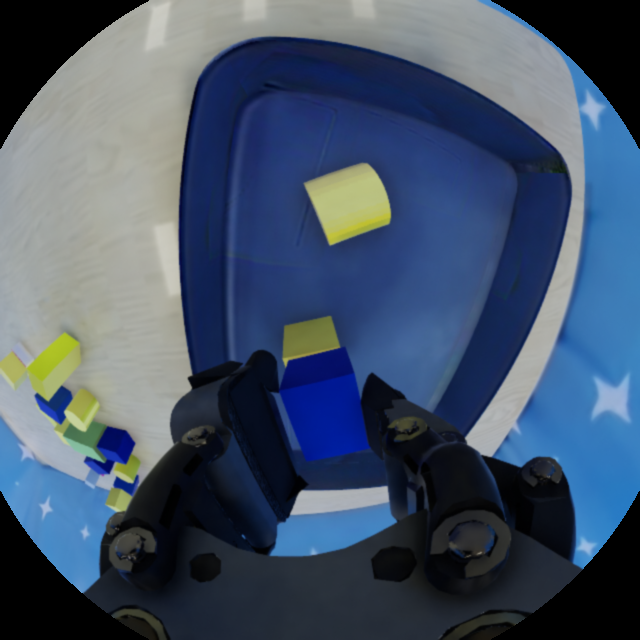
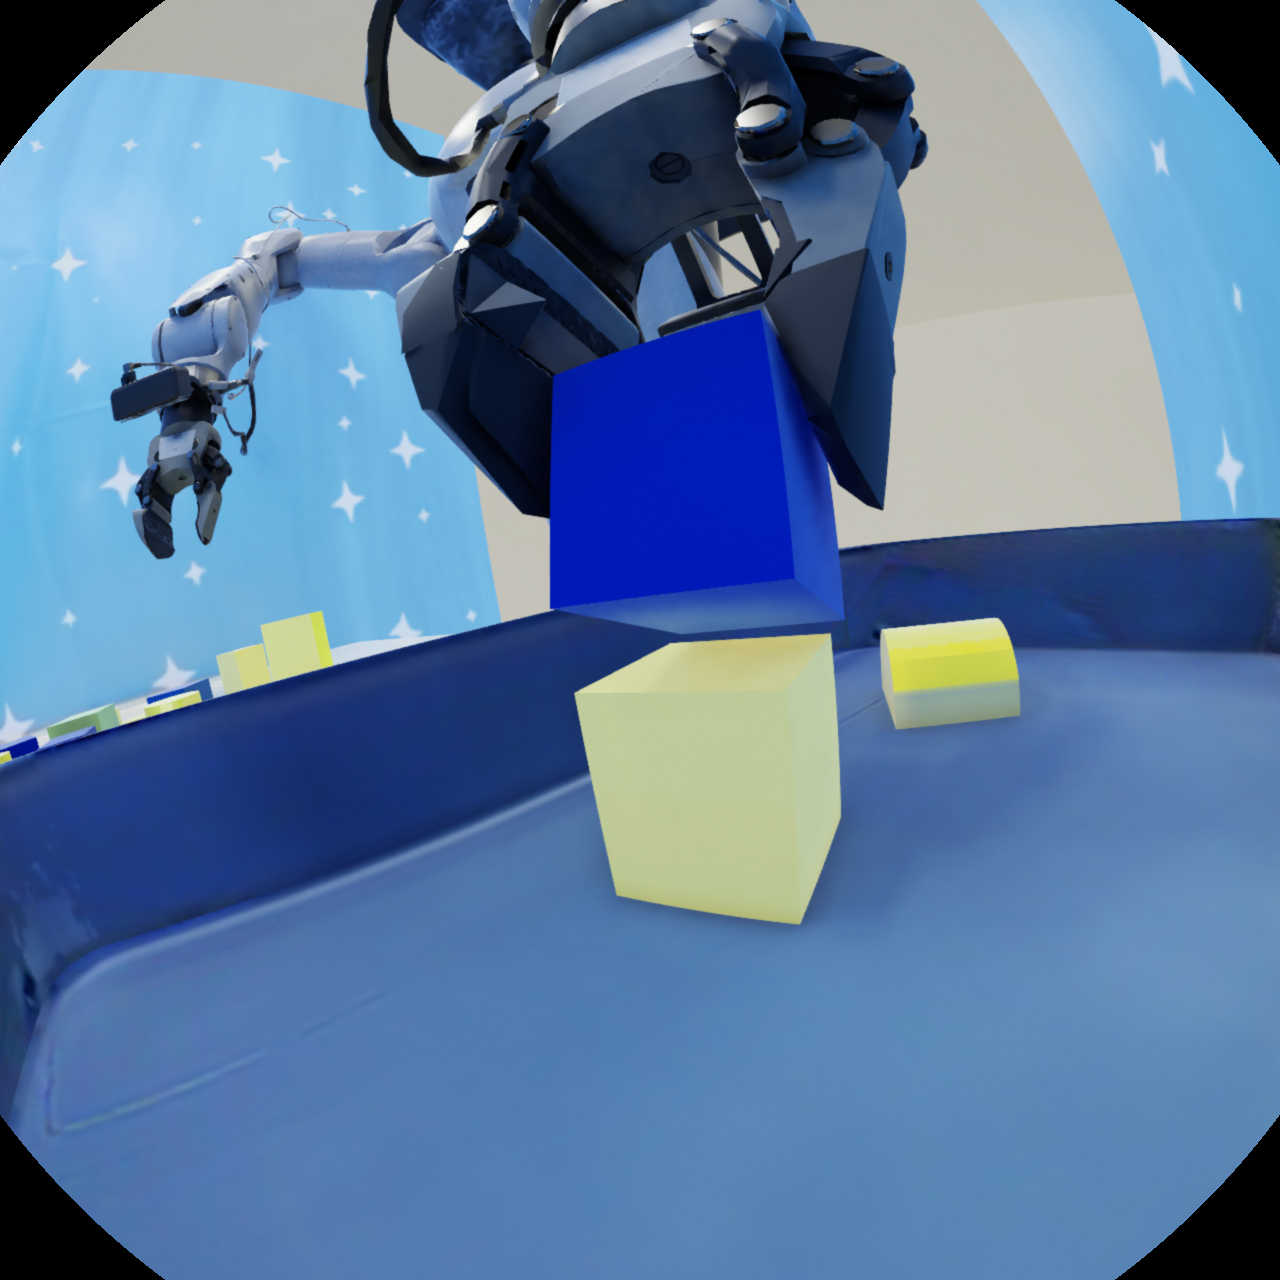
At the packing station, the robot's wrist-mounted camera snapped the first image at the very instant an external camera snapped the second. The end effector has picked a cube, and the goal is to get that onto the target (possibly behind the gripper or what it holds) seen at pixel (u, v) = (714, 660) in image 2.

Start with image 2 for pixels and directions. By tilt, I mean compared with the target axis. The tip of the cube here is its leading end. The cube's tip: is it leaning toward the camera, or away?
toward
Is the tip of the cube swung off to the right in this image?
No.
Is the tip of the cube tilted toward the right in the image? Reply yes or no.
no
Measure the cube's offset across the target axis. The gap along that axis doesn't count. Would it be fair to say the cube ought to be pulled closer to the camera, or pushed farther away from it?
pushed
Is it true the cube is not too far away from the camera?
Yes
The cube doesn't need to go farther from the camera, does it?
Yes, it does.
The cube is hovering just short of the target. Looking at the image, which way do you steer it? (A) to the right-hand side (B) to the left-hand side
B
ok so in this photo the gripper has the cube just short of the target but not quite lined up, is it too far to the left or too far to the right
too far to the right
